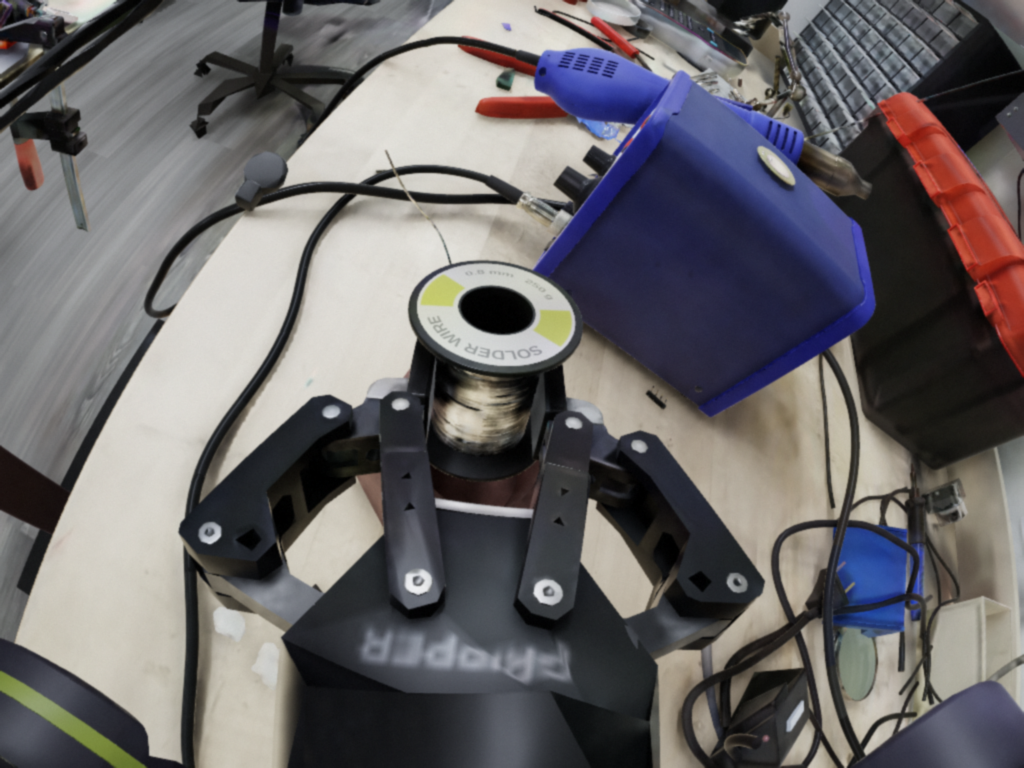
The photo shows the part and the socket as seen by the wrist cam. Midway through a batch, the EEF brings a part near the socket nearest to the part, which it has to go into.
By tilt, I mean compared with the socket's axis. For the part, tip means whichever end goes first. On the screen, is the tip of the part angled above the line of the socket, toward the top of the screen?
No

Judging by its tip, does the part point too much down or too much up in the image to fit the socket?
down

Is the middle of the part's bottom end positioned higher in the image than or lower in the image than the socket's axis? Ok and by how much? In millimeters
higher, 3.6 mm

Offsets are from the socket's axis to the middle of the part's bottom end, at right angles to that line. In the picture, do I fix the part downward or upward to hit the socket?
Fix it downward in the picture.
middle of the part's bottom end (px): (478, 421)
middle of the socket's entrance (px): (479, 441)
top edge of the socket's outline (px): (481, 378)
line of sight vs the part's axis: 40 degrees
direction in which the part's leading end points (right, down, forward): [-0.15, 0.68, 0.71]
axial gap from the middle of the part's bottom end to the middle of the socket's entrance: 11.1 mm
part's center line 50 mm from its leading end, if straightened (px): (535, 361)
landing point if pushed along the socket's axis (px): (468, 431)
